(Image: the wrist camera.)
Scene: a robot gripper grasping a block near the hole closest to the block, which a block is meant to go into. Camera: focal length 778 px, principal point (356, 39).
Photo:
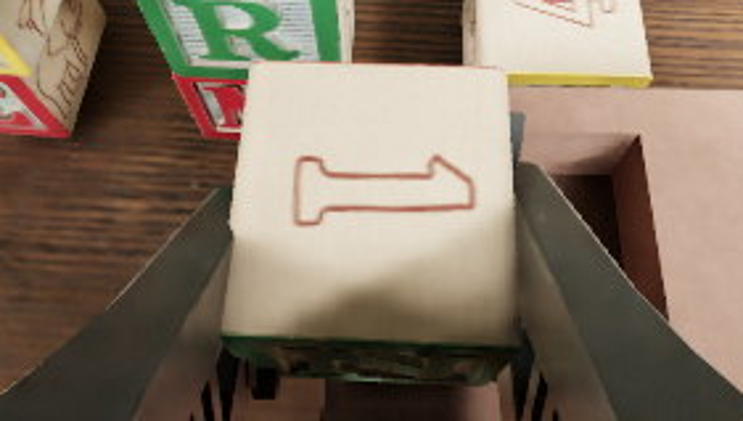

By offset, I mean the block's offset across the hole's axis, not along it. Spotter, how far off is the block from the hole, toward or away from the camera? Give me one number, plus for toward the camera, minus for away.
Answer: +10.0 mm
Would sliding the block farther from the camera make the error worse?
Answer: No
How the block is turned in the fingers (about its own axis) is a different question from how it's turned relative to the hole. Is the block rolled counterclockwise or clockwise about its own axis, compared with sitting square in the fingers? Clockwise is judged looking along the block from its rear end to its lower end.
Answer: Clockwise
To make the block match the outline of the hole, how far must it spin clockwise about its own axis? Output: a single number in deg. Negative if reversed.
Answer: -1
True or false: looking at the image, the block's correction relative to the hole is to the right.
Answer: True
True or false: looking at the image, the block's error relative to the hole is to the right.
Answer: False
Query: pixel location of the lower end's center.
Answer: (374, 262)
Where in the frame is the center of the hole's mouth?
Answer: (532, 247)
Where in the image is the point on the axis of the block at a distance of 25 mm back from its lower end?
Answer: (372, 203)
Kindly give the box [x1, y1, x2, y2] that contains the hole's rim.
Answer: [407, 128, 680, 389]
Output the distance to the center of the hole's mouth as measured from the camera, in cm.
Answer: 11.7 cm
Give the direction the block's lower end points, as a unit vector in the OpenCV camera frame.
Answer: [0.03, 0.50, 0.87]
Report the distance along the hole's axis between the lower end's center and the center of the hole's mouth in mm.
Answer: 4.3 mm
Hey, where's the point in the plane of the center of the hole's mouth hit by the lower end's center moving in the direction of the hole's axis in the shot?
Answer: (375, 270)
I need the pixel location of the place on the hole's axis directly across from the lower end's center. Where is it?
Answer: (537, 239)
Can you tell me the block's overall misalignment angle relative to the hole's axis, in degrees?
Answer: 0°
